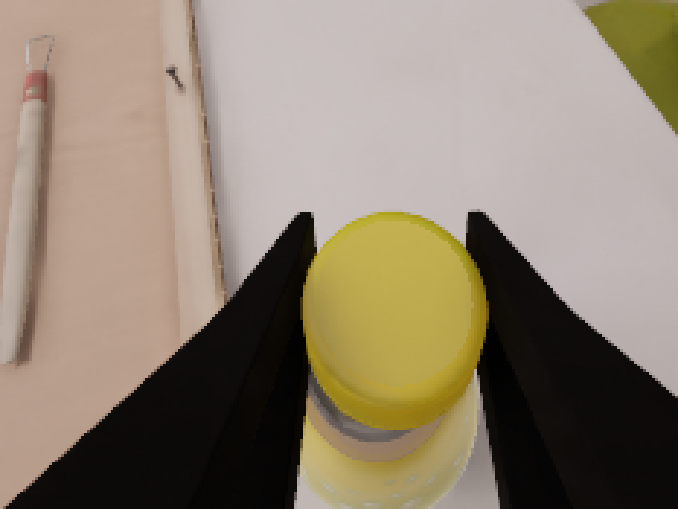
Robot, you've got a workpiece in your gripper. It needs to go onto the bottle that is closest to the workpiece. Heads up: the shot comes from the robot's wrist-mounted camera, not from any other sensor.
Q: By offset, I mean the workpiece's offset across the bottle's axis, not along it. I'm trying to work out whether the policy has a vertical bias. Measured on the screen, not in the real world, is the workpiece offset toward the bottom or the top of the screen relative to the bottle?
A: Top
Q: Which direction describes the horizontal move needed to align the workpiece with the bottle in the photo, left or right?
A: Left
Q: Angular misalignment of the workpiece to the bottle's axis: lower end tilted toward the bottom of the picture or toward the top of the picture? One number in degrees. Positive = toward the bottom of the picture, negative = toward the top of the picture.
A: 5
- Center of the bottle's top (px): [374, 351]
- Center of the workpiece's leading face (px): [392, 327]
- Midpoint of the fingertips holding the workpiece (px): [390, 235]
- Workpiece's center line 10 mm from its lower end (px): [393, 310]
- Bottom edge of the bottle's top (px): [374, 438]
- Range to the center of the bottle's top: 11.3 cm
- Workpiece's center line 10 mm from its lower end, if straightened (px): [393, 316]
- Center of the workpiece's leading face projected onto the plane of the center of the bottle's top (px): [392, 330]
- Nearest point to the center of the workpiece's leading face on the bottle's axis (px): [374, 348]
